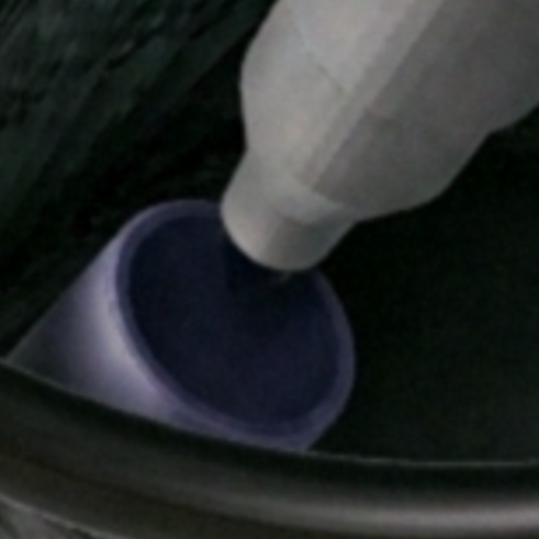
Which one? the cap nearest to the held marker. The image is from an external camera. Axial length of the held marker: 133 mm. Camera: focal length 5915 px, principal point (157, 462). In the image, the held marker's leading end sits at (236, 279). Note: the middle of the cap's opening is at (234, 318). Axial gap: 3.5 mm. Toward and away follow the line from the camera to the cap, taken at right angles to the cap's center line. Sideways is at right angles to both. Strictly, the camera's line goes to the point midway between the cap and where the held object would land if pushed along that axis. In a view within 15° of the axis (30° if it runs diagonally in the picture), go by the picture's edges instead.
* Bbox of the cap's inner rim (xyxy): [127, 215, 339, 423]
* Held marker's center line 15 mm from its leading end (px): (339, 129)
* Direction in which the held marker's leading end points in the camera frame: [-0.35, 0.50, 0.79]
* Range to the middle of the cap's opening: 32.9 cm
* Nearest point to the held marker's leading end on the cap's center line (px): (265, 286)
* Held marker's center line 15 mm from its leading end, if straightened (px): (377, 132)
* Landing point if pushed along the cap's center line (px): (205, 311)
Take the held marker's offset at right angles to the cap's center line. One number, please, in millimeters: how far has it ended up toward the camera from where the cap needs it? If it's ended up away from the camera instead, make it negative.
+1.2 mm
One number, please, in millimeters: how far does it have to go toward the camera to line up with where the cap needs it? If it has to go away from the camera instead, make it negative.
-1.2 mm
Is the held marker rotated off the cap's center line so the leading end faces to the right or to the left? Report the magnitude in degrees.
6 deg right
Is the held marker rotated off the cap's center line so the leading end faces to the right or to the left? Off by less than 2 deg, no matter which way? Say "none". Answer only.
Right
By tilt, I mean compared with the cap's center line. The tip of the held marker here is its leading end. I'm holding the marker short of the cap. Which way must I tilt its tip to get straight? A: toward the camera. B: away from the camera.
A
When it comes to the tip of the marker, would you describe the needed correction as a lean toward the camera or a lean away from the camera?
Toward
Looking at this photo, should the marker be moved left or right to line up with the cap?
It should be moved right.
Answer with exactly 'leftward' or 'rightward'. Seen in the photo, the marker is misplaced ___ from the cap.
leftward
